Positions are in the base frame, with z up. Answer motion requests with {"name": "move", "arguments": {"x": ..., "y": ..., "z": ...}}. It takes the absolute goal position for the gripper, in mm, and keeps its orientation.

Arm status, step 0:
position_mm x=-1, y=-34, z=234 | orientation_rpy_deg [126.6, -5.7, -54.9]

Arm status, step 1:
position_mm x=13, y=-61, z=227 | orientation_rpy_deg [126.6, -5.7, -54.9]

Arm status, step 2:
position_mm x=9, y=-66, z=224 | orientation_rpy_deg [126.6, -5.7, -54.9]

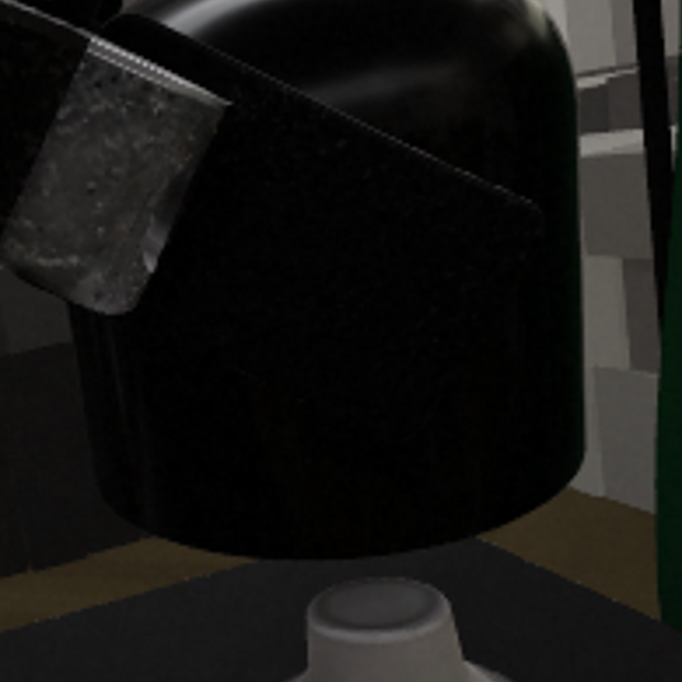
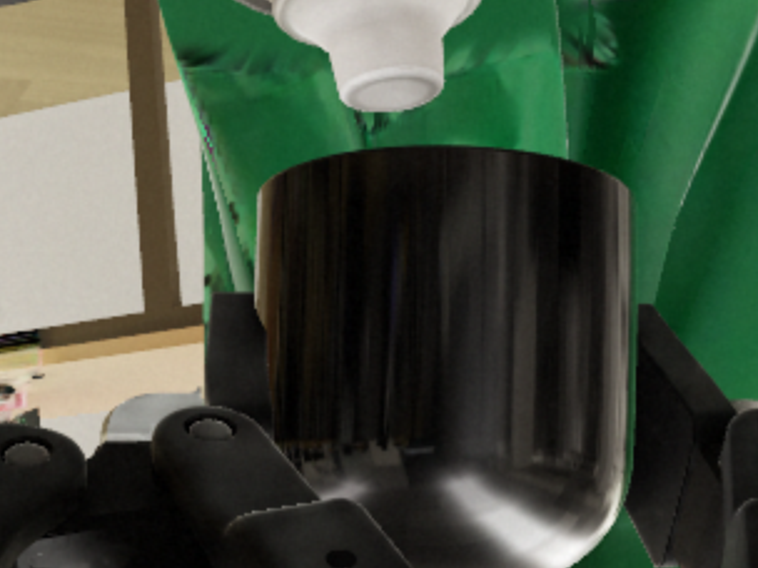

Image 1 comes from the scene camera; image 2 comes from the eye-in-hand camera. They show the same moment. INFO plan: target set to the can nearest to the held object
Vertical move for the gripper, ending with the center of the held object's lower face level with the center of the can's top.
{"name": "move", "arguments": {"x": 9, "y": -66, "z": 206}}
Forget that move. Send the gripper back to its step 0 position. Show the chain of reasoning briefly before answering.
Now at x=9, y=-66, z=224
Move by x=-10, y=32, z=10
x: 9 - 10 = -1
y: -66 + 32 = -34
z: 224 + 10 = 234
=> {"name": "move", "arguments": {"x": -1, "y": -34, "z": 234}}
